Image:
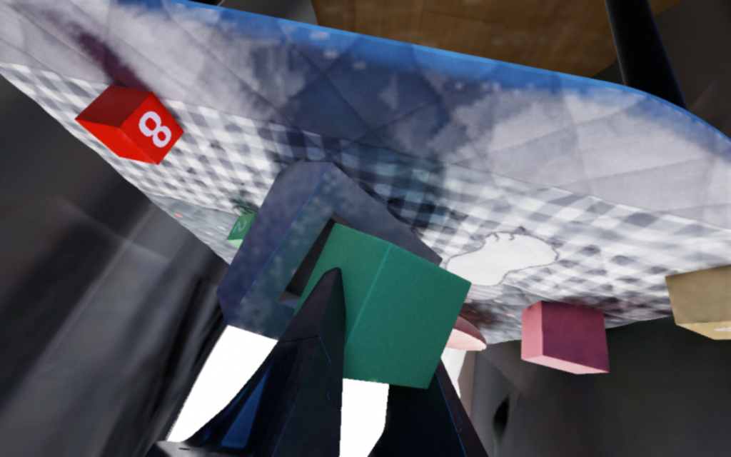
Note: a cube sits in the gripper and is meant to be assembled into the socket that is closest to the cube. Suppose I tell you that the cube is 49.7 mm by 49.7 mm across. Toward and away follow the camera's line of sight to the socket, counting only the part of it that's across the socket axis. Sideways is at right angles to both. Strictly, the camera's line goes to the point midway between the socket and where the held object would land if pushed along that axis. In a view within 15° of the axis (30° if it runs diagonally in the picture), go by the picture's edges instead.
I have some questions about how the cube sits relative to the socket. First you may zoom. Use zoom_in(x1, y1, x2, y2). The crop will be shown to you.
zoom_in(220, 190, 440, 410)
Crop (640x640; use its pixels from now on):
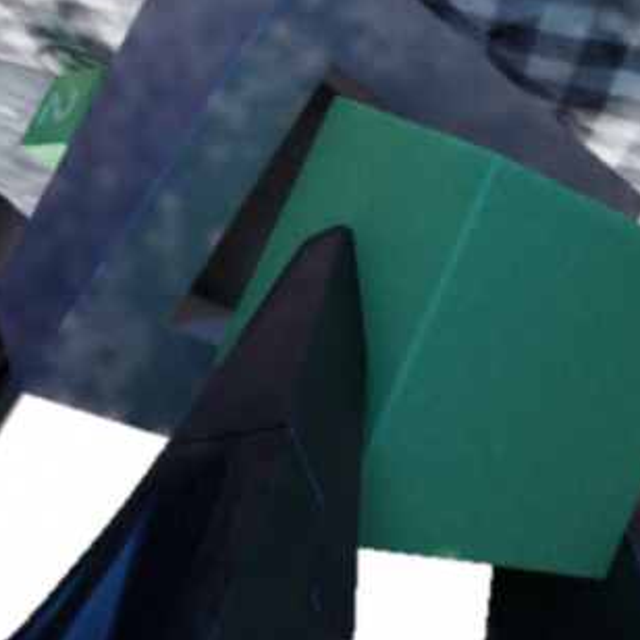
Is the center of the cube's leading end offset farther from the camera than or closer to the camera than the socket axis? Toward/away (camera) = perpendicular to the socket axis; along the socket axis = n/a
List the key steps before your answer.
Leading end at [388, 267], socket at [359, 250]
Gap along the axis ≈ 4.4 mm
Pushed straight in, it lands at [376, 259]
Its miss has a component of 19.6 px farther from the camera
Scale that way ≈ 4.24 px/mm
Offset = 19.6 / 4.24 = 4.6 mm
So: Farther
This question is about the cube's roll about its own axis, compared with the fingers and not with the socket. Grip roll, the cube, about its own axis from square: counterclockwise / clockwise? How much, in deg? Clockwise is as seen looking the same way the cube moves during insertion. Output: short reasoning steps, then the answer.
Across its leading end, its midline runs from [333, 392] to [443, 145]
Square in the fingers, that would run from [321, 388] to [453, 151]
So it's rolled about 6° counterclockwise
So: Counterclockwise, 6°
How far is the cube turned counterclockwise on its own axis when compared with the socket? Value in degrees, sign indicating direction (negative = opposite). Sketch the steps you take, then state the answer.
Across its leading end, its midline runs from [333, 392] to [443, 145]
Matched to the socket, that would run from [317, 387] to [457, 153]
So it's rolled about 8° counterclockwise
So: 8
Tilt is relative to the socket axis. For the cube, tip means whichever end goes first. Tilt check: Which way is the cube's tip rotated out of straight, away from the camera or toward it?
The tip is rotated 5° away from the camera.
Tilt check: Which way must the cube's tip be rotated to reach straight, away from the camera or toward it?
The tip must be rotated 5° toward the camera.
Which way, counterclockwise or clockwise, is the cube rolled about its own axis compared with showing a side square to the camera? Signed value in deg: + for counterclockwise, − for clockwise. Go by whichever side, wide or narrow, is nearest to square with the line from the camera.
13
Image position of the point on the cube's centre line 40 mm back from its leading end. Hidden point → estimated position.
[515, 359]
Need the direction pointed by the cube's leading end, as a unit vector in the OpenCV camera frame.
[-0.49, -0.16, 0.86]
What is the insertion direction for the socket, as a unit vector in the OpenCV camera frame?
[-0.55, -0.20, 0.81]
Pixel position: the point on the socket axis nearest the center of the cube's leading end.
[370, 259]
